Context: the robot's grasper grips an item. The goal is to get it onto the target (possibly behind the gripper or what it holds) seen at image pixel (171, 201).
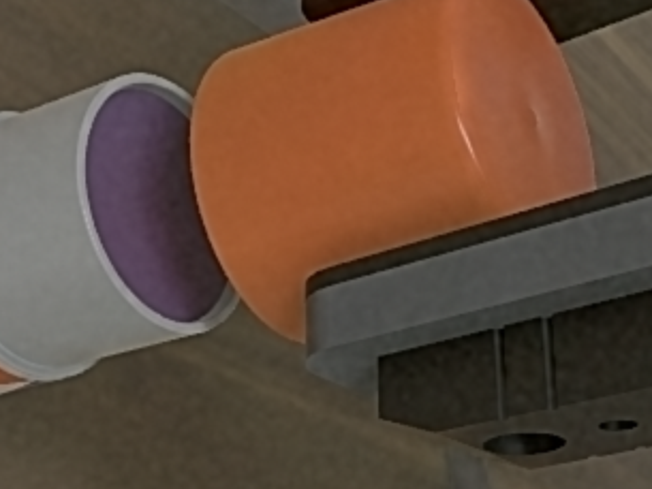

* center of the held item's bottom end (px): x=283, y=195
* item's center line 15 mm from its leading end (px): x=428, y=150
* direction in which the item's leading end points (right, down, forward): [-0.84, 0.24, 0.48]
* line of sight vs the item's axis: 59°
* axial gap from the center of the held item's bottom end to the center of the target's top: 1.14 cm
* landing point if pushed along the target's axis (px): x=184, y=224
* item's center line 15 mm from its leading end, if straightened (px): x=426, y=152
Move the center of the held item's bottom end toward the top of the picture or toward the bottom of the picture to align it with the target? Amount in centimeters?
up, 0.24 cm
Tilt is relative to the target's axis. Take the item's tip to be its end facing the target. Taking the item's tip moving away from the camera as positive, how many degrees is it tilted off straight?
-2°
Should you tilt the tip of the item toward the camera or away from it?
away
